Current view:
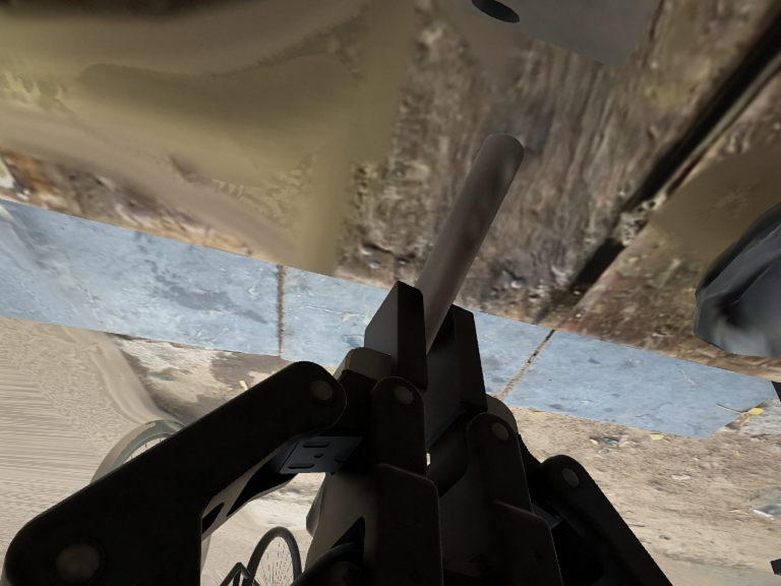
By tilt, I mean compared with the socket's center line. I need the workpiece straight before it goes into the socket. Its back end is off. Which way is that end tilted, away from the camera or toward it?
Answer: Toward the camera.
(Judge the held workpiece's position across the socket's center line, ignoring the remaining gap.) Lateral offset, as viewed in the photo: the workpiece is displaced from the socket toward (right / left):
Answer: Right
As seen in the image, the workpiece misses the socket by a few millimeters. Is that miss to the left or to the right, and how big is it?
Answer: To the right, 17.3 mm
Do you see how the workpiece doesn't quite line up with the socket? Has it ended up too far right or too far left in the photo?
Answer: It's ended up too far right.
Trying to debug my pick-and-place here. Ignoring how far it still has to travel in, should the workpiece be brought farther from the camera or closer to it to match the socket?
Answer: Closer
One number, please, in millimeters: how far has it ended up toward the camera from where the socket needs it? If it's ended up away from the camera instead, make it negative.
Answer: -8.4 mm
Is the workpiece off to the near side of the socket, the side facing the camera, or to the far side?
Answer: far
